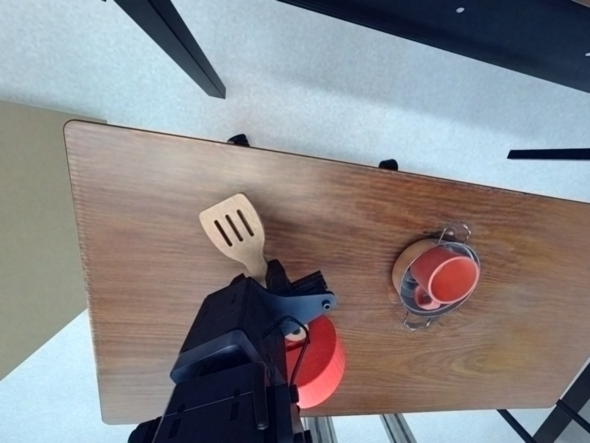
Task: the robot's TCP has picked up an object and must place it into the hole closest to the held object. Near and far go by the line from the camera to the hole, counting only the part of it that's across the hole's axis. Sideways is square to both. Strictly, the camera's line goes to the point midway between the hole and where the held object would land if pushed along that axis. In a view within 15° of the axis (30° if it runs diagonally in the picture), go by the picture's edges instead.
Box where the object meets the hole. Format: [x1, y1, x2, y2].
[260, 280, 360, 380]
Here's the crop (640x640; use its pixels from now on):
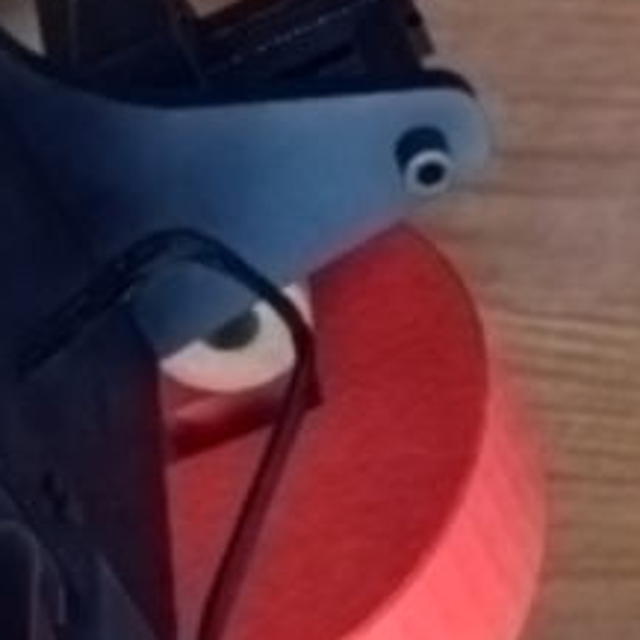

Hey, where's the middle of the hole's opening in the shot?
(239, 410)

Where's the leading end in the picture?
(261, 365)

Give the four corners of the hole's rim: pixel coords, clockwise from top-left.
(160, 416), (315, 355), (323, 404), (161, 468)

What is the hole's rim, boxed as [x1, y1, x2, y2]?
[160, 355, 323, 468]

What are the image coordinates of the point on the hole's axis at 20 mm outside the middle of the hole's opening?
(188, 322)

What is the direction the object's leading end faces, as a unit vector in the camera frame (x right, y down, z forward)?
[0.41, 0.85, 0.32]

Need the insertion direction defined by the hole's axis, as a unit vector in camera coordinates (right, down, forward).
[0.39, 0.86, 0.32]

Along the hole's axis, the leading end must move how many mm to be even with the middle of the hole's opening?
4.7 mm

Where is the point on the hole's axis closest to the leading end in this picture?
(228, 390)

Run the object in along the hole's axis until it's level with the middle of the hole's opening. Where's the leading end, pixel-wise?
(272, 386)

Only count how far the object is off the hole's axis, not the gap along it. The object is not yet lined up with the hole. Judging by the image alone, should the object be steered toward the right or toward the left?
Toward the left

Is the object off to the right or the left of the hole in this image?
The right
